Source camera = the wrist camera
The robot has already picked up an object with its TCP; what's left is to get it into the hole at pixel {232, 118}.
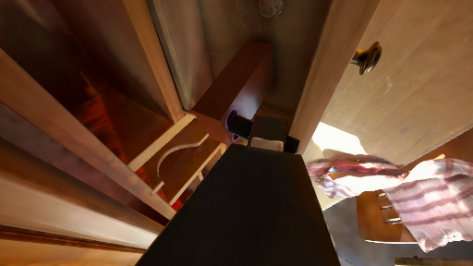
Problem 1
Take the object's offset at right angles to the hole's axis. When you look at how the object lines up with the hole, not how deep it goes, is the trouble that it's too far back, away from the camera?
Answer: No
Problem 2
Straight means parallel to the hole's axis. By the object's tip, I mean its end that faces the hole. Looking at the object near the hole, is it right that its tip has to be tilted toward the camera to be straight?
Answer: No
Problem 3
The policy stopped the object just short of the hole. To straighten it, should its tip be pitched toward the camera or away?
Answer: Its tip should be pitched away from the camera.
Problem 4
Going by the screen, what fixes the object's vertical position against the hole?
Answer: Bring it higher
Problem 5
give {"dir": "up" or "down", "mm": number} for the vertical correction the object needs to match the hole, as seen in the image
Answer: {"dir": "up", "mm": 3.3}
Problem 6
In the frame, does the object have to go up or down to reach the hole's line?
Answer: It has to go up in the frame.
